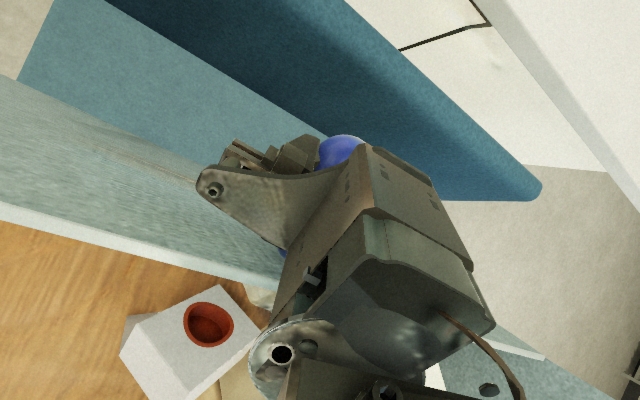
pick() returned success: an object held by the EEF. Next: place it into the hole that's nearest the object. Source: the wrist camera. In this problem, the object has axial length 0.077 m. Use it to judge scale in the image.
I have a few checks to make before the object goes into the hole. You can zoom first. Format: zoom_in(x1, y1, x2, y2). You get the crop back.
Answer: zoom_in(130, 180, 340, 390)
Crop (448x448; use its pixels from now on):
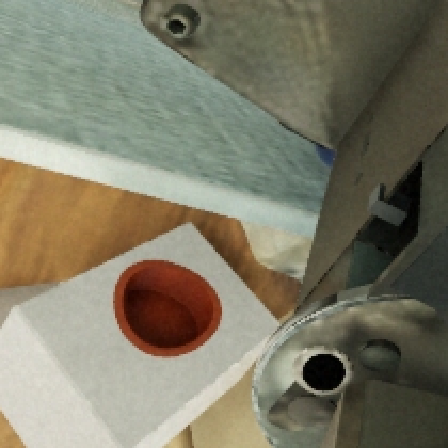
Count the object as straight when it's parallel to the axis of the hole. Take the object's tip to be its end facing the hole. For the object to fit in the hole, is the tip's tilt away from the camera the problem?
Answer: No
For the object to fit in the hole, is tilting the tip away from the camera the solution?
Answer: Yes
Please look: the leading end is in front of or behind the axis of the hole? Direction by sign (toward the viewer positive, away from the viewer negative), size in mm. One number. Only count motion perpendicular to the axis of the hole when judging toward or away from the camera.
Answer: 4.9
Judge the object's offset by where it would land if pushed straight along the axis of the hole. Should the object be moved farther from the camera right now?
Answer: Yes
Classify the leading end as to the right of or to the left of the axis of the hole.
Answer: right
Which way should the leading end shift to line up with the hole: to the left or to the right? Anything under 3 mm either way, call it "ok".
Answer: left
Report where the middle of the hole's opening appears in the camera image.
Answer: (168, 305)
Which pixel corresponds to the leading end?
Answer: (331, 166)
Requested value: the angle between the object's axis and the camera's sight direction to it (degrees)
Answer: 64
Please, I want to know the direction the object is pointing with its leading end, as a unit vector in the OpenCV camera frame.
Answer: [-0.53, 0.82, 0.23]
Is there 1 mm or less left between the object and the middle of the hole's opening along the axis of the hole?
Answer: no
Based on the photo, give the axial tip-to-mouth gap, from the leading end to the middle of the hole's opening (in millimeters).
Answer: 77.5
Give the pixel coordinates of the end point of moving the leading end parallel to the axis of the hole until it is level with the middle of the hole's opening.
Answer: (200, 343)
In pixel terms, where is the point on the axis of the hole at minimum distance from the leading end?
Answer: (291, 126)
